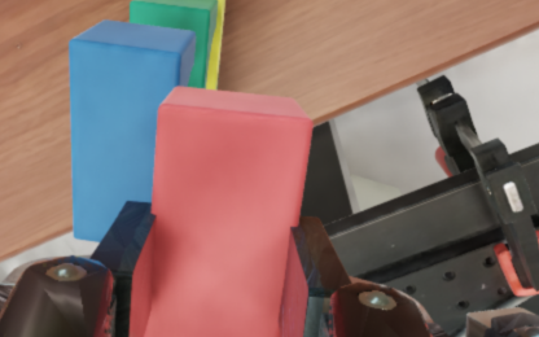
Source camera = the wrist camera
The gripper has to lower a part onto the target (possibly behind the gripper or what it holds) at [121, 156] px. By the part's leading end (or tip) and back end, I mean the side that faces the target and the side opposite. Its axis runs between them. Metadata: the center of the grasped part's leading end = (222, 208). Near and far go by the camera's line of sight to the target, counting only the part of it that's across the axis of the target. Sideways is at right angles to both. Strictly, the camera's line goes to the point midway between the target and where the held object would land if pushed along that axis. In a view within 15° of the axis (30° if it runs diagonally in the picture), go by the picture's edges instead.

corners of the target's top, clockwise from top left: (66, 37), (181, 53), (167, 254), (71, 241)
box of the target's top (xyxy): [66, 37, 181, 254]
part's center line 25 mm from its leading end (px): (221, 250)
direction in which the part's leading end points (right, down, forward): [-0.01, -0.27, 0.96]
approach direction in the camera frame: [0.08, -0.43, 0.90]
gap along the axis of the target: 12.3 mm
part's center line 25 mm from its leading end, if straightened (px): (211, 267)
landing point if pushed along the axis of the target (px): (226, 186)
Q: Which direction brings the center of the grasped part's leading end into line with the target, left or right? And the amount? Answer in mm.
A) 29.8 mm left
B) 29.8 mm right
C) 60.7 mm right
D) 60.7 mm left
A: A
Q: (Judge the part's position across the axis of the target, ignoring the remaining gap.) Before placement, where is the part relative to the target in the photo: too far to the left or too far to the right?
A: It's too far to the right.
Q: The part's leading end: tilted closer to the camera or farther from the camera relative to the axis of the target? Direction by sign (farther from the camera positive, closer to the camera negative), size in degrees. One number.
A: 11
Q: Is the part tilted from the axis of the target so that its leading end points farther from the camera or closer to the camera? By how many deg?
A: farther, 11°
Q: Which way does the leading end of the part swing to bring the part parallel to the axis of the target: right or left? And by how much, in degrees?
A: right, 1°
